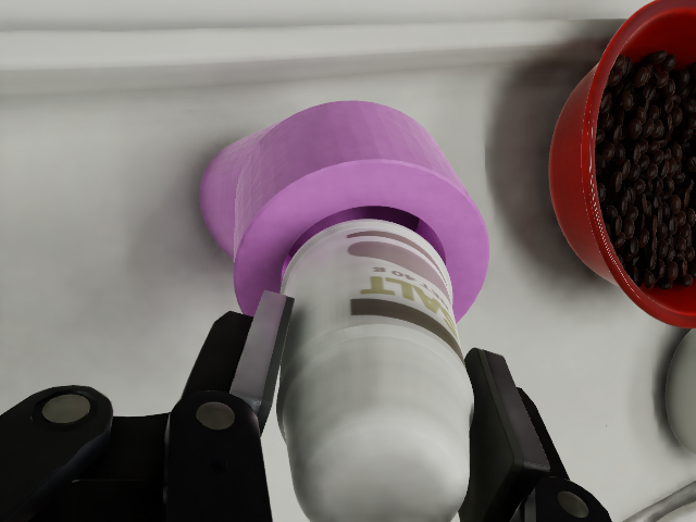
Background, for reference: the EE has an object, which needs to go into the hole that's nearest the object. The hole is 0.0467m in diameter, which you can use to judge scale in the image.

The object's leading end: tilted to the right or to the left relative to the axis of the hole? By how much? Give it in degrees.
4° right
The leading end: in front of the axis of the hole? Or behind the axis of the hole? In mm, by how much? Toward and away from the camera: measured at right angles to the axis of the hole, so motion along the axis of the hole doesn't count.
0 mm
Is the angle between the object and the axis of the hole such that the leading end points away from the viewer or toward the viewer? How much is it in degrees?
16° away
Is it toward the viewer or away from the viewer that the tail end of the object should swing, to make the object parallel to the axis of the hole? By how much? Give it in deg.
16° away
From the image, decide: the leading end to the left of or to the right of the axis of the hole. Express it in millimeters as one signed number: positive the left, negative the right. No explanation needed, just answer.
+1
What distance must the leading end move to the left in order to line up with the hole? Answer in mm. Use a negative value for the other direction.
-1
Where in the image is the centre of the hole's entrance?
x=364, y=277
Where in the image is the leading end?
x=365, y=299
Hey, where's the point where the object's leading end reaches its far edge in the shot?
x=383, y=371
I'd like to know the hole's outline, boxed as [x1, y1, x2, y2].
[281, 206, 445, 339]
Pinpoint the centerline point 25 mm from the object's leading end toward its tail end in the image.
x=369, y=346
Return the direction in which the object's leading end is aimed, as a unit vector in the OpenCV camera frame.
[-0.01, -0.37, 0.93]
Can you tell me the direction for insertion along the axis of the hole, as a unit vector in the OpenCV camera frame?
[-0.14, -0.58, 0.80]
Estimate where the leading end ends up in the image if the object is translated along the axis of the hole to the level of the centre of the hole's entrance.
x=360, y=277
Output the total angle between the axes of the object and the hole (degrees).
16
